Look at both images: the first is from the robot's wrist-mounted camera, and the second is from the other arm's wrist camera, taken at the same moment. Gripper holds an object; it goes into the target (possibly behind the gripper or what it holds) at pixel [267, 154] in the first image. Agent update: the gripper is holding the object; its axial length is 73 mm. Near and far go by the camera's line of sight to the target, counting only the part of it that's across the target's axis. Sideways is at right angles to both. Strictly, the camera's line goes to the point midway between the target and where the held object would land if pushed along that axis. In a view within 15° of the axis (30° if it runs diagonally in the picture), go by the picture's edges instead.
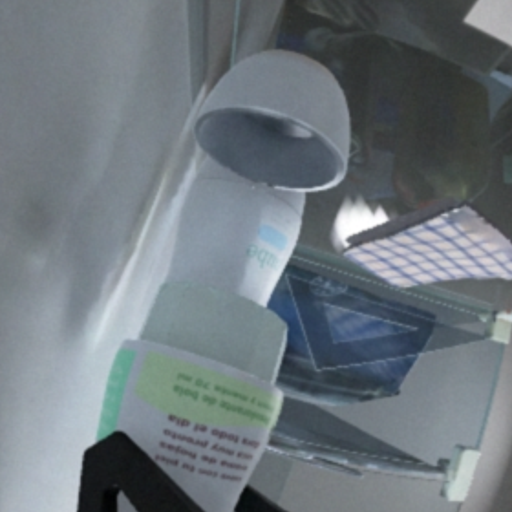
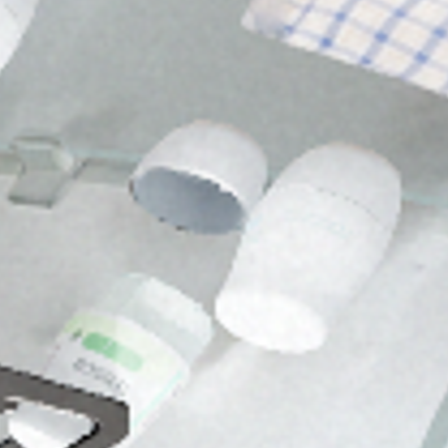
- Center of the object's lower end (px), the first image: (221, 312)
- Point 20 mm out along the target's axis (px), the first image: (249, 208)
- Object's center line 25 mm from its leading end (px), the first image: (198, 382)
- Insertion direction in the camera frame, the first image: [0.31, -0.90, 0.30]
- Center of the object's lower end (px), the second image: (166, 305)
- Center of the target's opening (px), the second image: (188, 201)
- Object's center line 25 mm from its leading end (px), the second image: (127, 354)
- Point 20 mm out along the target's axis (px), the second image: (167, 239)
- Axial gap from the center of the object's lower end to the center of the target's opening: 5.26 cm
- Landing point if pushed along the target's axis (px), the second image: (223, 203)
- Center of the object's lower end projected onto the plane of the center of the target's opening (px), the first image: (267, 174)
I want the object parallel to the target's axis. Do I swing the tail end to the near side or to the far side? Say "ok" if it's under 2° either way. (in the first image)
Far side
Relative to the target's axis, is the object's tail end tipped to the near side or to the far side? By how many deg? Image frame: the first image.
12° to the near side
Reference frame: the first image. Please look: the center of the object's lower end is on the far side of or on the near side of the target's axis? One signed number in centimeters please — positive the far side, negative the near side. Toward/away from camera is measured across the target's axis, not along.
1.58
